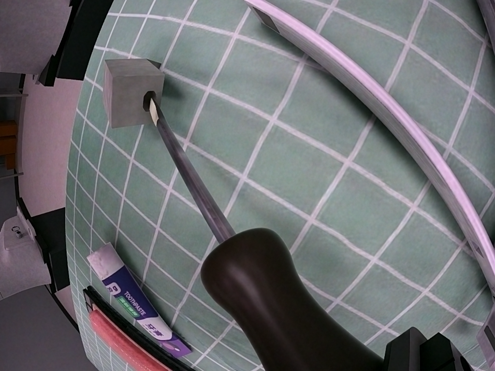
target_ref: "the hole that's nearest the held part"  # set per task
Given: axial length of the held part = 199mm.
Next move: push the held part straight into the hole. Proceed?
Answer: No. Tilt the held part's back end 5 deg to the right and 3 deg toward the bottom of the picture, pivoting on its leading end. Then guide it straight in.
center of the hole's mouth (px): (149, 101)
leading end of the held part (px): (150, 103)
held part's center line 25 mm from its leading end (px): (160, 122)
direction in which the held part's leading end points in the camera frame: [-0.52, -0.64, 0.57]
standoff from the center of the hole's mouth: 2.9 mm
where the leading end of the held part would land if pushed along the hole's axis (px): (149, 101)
